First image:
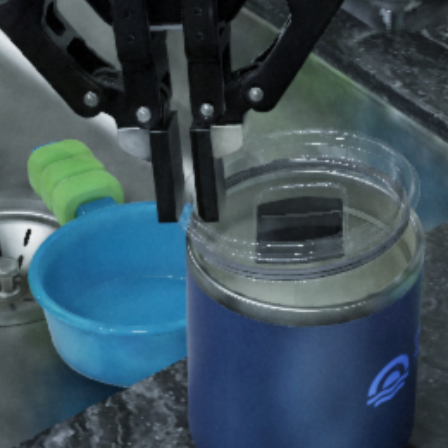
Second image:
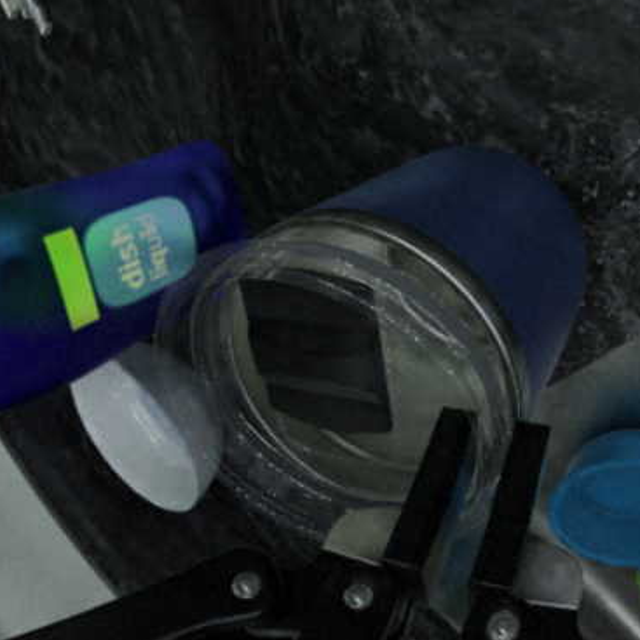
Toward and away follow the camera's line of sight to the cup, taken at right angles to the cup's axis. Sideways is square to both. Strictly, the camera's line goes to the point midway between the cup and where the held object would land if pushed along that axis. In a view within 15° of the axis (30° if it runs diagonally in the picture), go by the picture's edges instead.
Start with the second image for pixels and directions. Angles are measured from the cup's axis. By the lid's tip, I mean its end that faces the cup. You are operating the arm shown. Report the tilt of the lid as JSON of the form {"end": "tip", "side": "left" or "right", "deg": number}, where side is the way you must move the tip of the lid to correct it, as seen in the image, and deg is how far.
{"end": "tip", "side": "right", "deg": 8}
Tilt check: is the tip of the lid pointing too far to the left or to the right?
left
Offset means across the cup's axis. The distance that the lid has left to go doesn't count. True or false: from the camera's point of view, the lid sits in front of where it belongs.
True
